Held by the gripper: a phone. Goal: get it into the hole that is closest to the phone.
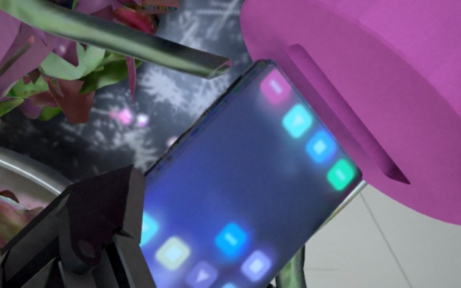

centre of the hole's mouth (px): [348, 117]
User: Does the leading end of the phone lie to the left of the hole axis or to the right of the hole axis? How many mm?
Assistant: 8.6 mm left
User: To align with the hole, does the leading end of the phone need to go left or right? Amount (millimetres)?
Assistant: 8.6 mm right
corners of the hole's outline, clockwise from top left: [281, 47], [300, 43], [412, 185], [386, 177]
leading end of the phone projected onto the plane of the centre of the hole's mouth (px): [328, 105]
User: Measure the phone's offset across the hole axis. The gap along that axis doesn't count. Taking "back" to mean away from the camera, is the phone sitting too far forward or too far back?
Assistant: too far back
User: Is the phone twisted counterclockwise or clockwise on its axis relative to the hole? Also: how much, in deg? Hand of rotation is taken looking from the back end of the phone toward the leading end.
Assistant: 5.4° clockwise
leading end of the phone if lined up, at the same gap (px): [335, 130]
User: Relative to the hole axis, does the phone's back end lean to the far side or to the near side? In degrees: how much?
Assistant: 0.8° to the near side
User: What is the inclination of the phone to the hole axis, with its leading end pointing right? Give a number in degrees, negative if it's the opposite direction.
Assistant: -1.0
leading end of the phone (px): [316, 118]
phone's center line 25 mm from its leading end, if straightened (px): [272, 163]
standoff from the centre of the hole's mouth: 7.2 mm
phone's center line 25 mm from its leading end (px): [273, 164]
